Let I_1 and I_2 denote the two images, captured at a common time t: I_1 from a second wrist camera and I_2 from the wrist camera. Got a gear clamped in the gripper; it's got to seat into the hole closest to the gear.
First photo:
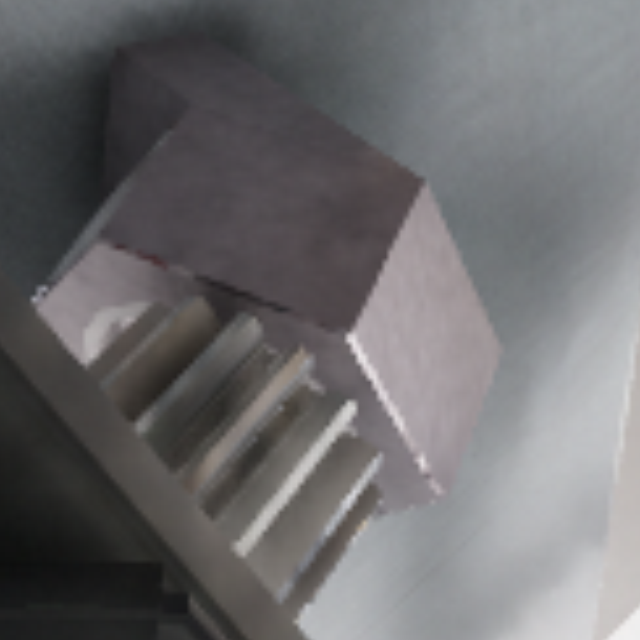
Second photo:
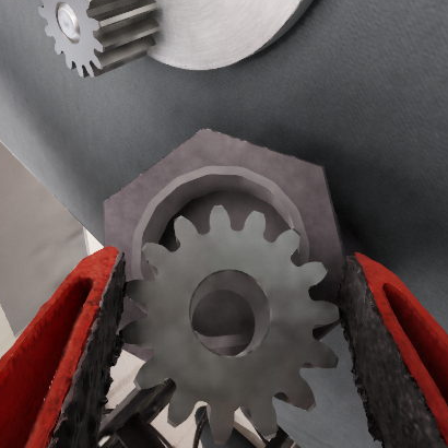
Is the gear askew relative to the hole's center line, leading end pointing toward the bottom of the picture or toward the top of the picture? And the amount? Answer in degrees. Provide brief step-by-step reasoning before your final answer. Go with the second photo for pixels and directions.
Leading end at (223, 322)
20 mm back along its center line: (228, 314)
If it were straight, that would be at (208, 316)
The difference has a component of 1.9 px toward the top of the picture
At about 5.35 px/mm, that's 1.9 / 5.35 = 0.4 mm
Its rear end leans asin(0.4 / 20) = 1° that way, so its leading end points toward the bottom of the picture
Final answer: 1 degree down
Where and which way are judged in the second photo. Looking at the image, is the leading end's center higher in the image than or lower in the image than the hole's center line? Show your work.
Leading end at (223, 322), hole at (217, 249)
Gap along the axis ≈ 7.9 mm
Pushed straight in, it lands at (228, 324)
Its miss has a component of 75.7 px toward the bottom of the picture
Scale that way ≈ 3.96 px/mm
Offset = 75.7 / 3.96 = 19.1 mm
Final answer: Lower
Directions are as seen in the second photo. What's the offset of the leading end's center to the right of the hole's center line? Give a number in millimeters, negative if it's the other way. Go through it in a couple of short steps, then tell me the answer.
Leading end at (223, 322), hole at (217, 249)
Gap along the axis ≈ 7.9 mm
Pushed straight in, it lands at (228, 324)
Its miss has a component of 9.4 px to the right
Scale that way ≈ 3.75 px/mm
Offset = 9.4 / 3.75 = 2.5 mm
Final answer: +2.5
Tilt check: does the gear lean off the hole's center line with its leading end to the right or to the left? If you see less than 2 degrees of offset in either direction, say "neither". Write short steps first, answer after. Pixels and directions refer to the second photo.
Leading end at (223, 322)
20 mm back along its center line: (228, 314)
If it were straight, that would be at (208, 316)
The difference has a component of 19.8 px to the right
At about 4.93 px/mm, that's 19.8 / 4.93 = 4.0 mm
Its rear end leans asin(4.0 / 20) = 12° that way, so its leading end points to the left
Final answer: Left
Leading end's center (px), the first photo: (250, 415)
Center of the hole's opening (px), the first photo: (216, 406)
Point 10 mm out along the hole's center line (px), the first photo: (188, 456)
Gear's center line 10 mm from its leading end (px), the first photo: (209, 463)
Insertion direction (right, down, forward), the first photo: [0.45, -0.71, 0.54]
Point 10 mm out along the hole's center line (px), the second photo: (210, 241)
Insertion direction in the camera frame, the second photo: [0.19, 0.43, 0.88]
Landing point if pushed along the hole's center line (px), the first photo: (273, 372)
